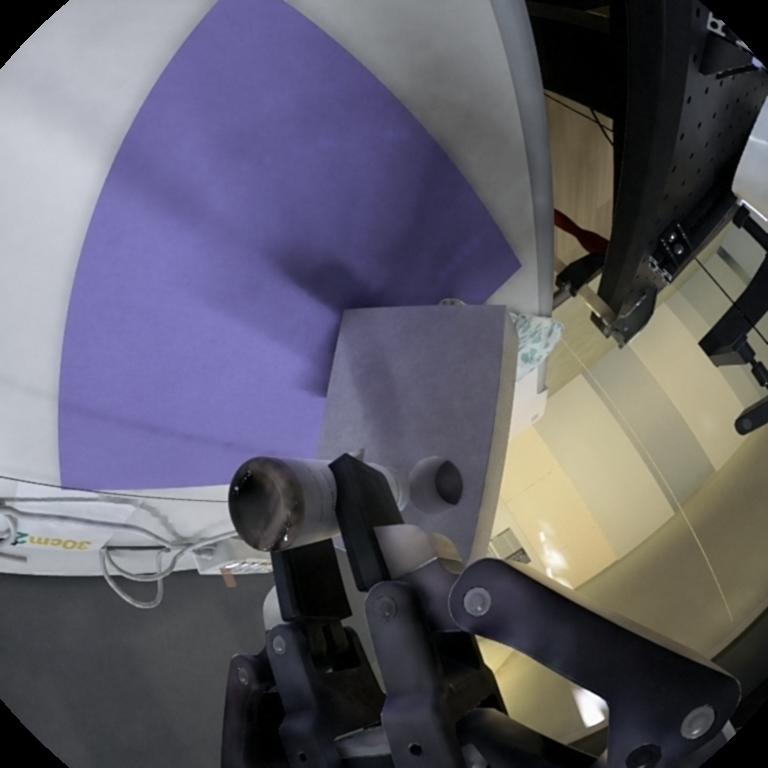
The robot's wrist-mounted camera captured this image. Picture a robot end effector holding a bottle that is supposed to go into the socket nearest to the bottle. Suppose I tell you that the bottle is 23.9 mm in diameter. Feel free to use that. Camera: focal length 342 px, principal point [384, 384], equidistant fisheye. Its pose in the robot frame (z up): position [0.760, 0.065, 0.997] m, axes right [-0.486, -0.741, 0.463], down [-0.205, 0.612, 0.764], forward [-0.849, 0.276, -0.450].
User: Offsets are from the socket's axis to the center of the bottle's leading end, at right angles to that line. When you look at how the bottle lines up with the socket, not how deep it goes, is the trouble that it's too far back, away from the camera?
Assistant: Yes

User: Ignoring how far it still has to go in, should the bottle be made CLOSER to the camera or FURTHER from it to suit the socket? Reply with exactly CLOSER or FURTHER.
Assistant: CLOSER

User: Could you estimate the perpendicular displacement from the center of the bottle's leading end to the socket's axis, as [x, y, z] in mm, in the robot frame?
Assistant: [0.0, -13.8, 6.8]

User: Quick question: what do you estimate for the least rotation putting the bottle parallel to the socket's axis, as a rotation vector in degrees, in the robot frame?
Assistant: [0, 2, 4]

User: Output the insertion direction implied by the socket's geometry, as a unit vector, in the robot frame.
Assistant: [-1.00, 0.00, 0.00]

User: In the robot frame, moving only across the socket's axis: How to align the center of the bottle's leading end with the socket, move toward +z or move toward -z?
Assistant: +z

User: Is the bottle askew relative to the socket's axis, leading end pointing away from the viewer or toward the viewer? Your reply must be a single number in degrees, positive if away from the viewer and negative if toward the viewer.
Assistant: 5

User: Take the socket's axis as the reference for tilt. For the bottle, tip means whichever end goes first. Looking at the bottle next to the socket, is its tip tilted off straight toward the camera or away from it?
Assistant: Its tip is tilted off away from the camera.

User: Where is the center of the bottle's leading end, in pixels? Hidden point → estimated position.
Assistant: [388, 491]

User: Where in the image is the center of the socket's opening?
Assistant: [434, 485]

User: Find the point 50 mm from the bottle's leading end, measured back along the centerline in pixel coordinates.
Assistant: [321, 499]

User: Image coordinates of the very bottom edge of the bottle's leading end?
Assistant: [391, 514]

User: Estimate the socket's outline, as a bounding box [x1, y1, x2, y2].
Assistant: [407, 456, 462, 514]

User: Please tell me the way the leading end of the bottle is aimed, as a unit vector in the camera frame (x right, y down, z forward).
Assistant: [0.41, 0.23, 0.88]

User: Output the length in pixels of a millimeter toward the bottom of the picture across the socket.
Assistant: 2.2

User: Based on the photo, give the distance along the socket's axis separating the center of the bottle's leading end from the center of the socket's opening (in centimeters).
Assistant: 1.53 cm

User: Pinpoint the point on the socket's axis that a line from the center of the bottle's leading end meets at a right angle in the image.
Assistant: [421, 488]

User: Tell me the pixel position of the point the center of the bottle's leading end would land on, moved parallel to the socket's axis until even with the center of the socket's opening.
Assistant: [403, 488]

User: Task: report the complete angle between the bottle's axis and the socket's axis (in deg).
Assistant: 5 degrees
